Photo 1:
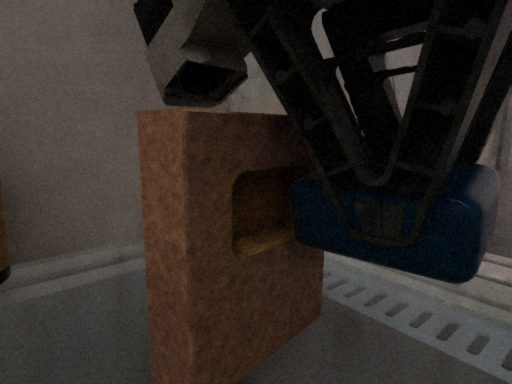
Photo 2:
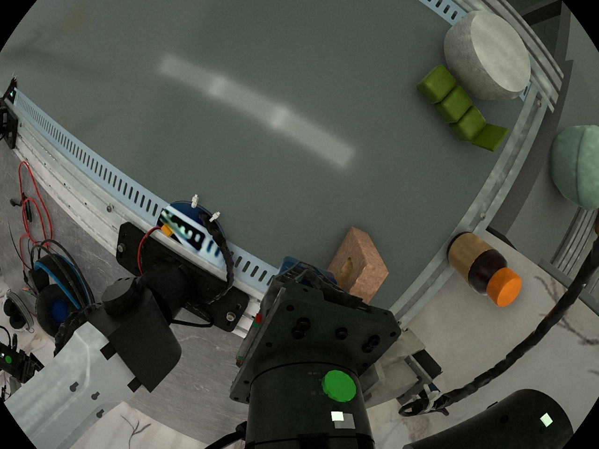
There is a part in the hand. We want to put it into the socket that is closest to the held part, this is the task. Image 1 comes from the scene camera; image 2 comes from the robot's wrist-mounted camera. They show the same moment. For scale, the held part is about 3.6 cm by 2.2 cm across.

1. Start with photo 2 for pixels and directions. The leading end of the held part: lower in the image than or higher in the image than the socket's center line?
Lower
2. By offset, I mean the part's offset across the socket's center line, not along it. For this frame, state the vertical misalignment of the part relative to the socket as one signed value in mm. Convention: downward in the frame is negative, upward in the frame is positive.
-16.0 mm
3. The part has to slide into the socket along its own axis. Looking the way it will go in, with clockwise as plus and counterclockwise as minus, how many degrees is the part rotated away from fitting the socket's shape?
-9°
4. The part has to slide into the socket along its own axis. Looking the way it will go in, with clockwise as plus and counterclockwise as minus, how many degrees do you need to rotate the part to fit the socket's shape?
+9°
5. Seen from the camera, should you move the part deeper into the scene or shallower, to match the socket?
Shallower
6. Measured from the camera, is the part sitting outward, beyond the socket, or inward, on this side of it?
Outward
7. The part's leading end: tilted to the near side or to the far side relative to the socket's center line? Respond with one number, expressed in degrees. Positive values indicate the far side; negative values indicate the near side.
1
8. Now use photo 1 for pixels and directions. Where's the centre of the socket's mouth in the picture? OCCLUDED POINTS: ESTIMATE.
[276, 207]
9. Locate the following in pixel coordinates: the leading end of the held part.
[315, 197]
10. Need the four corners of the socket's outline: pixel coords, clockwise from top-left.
[231, 173], [312, 162], [309, 231], [231, 263]
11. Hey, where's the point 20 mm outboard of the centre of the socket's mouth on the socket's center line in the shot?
[334, 219]
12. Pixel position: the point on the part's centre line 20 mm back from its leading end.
[371, 205]
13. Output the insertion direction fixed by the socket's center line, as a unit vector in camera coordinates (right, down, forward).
[-0.75, -0.13, 0.65]
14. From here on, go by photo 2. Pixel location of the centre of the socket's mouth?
[340, 279]
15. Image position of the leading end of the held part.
[328, 294]
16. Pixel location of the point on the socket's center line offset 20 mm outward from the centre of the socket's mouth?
[320, 271]
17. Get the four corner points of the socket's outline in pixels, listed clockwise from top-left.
[349, 255], [353, 269], [331, 304], [329, 288]
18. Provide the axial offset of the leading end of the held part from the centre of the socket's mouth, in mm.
2.7
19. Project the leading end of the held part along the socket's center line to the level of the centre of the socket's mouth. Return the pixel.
[331, 295]
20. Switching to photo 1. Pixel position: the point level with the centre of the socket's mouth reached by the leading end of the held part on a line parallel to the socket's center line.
[308, 196]
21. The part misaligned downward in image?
No
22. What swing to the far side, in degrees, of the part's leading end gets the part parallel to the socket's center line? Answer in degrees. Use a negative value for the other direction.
-1
